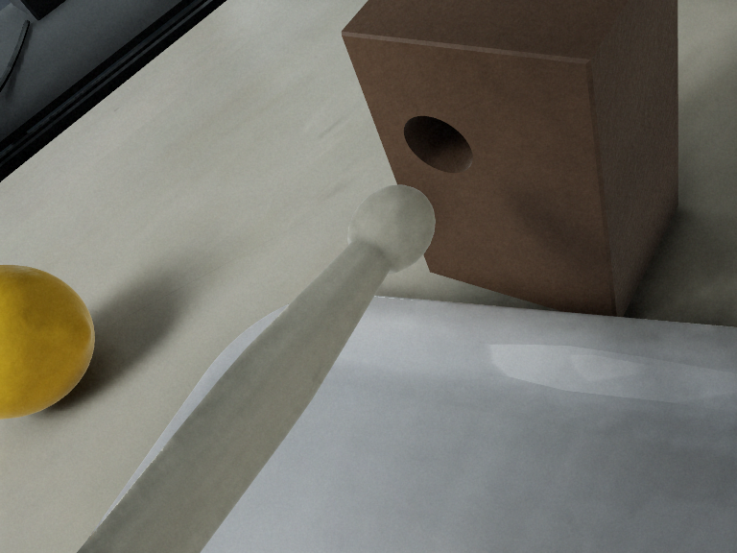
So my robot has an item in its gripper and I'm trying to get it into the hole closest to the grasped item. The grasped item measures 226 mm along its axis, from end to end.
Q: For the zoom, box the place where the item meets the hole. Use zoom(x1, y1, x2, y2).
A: zoom(190, 50, 600, 460)
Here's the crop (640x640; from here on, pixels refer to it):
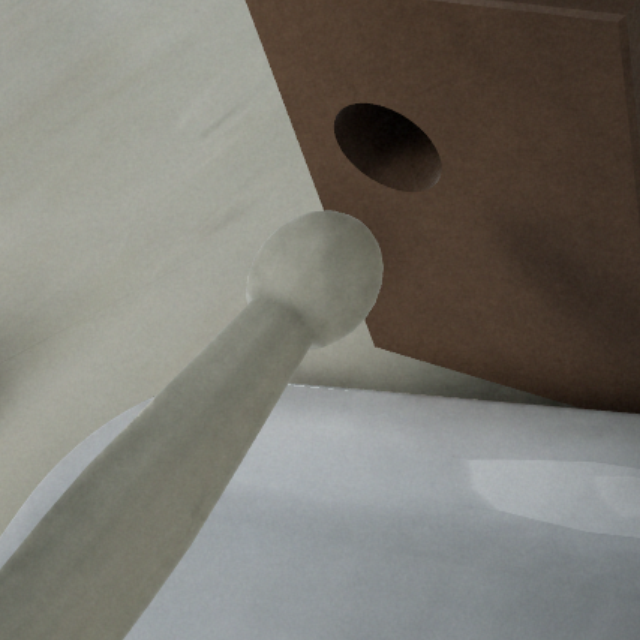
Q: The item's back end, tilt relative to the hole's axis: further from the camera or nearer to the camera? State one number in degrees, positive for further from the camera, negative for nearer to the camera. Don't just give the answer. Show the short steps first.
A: Leading end at (355, 228)
50 mm back along its center line: (108, 544)
If it were straight, that would be at (122, 560)
The difference has a component of 4.3 px nearer to the camera
At about 2.23 px/mm, that's 4.3 / 2.23 = 1.9 mm
Its back end leans asin(1.9 / 50) = 2° that way, so its leading end points further from the camera
Answer: -2
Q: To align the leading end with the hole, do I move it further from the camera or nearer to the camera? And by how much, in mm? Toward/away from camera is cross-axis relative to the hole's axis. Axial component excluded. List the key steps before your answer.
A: Leading end at (355, 228), hole at (386, 148)
Gap along the axis ≈ 14.9 mm
Pushed straight in, it lands at (412, 146)
Its miss has a component of 16.5 px nearer to the camera
Scale that way ≈ 4.64 px/mm
Offset = 16.5 / 4.64 = 3.6 mm
Answer: Further, 3.6 mm
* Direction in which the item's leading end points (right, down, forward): [0.54, -0.71, 0.46]
